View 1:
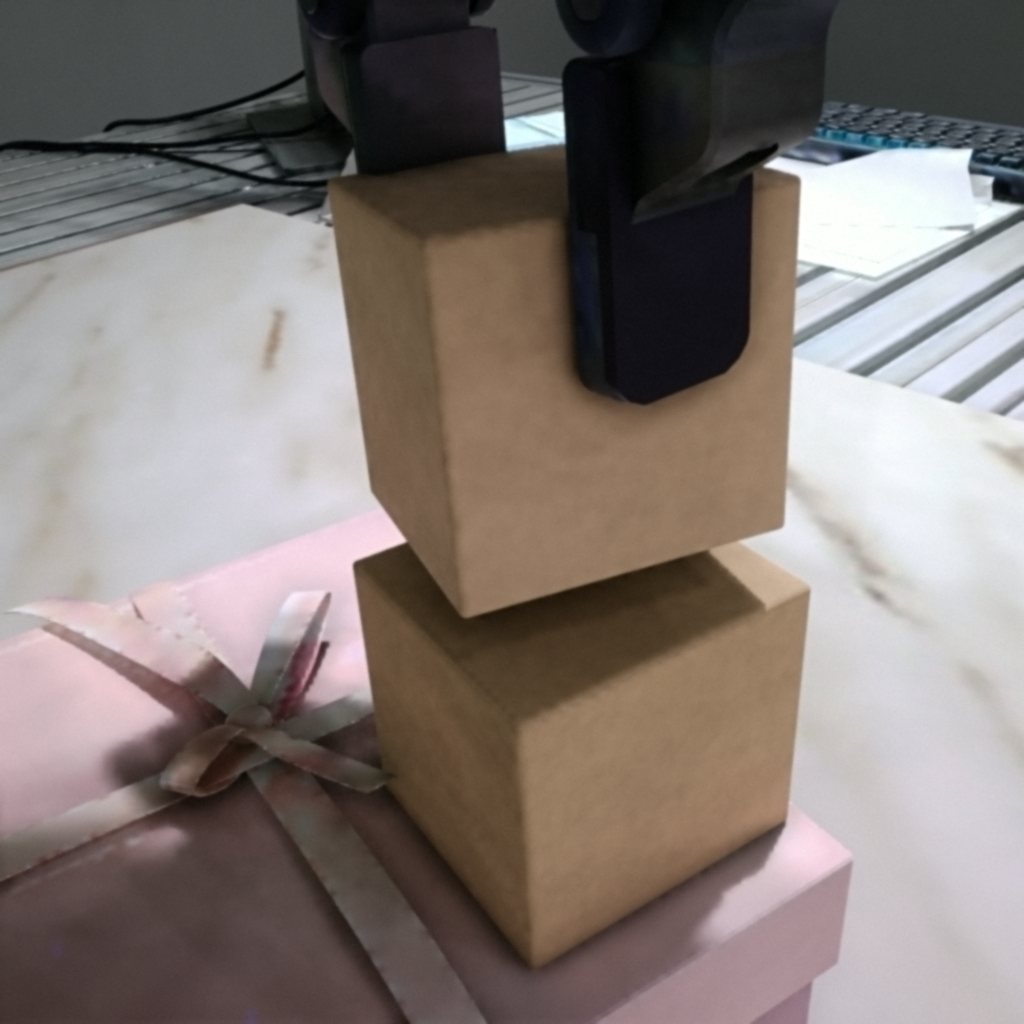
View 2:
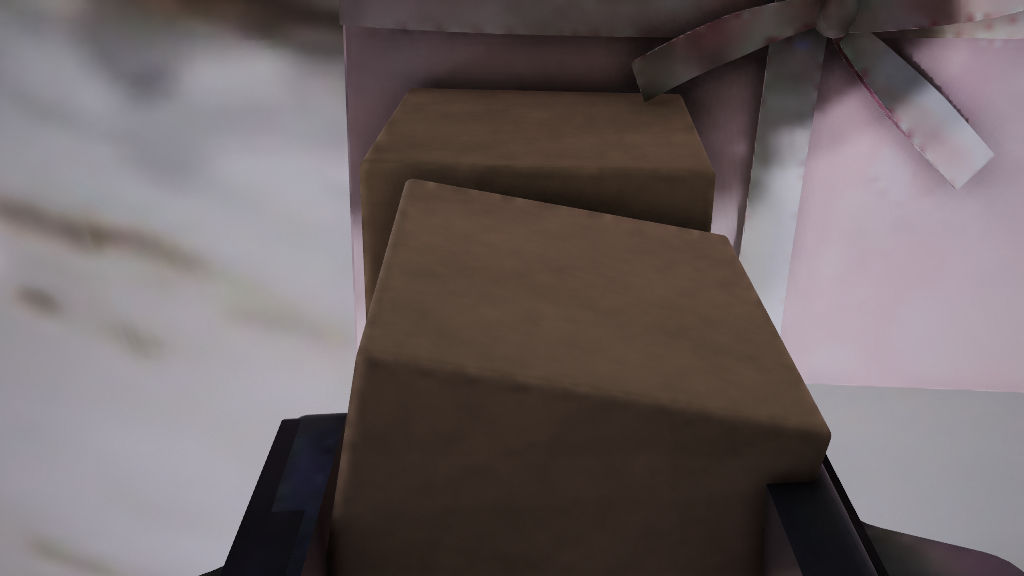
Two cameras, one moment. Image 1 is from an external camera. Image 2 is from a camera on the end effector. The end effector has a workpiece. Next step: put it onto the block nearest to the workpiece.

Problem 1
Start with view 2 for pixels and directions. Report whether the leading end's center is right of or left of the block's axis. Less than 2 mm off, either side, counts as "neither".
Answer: neither
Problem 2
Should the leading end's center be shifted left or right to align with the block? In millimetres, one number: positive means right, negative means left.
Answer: -0.3
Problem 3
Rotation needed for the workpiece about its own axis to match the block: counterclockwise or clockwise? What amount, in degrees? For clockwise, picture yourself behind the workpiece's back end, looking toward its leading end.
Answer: Counterclockwise, 10°
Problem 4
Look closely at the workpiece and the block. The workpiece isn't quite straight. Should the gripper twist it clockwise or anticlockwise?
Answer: anticlockwise
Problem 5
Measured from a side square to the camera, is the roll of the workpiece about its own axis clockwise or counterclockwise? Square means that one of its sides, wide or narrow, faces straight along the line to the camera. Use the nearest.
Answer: Clockwise
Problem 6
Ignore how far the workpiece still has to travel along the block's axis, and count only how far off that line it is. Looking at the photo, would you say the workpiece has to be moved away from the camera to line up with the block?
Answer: Yes
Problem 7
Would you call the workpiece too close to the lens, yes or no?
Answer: Yes
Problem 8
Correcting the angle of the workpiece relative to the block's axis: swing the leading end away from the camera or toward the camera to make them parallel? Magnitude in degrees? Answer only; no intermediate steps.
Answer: Away, 1°
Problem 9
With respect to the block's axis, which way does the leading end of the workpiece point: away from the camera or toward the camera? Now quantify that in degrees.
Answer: Toward, 1°
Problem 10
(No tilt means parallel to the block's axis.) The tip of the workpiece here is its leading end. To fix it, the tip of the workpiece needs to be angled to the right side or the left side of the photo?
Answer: It needs to be angled to the right side.
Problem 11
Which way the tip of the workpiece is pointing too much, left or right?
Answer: It points too much to the left.
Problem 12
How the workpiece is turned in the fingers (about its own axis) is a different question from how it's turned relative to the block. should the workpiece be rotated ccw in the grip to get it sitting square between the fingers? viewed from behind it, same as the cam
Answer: yes
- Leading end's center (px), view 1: (566, 510)
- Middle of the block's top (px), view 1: (573, 571)
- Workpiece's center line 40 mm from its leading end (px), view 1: (552, 242)
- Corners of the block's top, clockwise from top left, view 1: (347, 559), (614, 461), (816, 584), (516, 728)
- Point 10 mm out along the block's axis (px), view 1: (572, 515)
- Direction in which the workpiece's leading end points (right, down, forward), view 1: [0.07, 0.88, 0.46]
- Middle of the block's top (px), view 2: (532, 342)
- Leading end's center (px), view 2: (532, 372)
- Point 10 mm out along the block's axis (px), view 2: (530, 374)
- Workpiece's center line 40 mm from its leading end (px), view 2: (540, 560)
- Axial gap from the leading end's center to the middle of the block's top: 11.0 mm
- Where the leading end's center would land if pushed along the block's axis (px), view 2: (534, 337)
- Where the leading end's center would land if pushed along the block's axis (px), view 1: (568, 572)
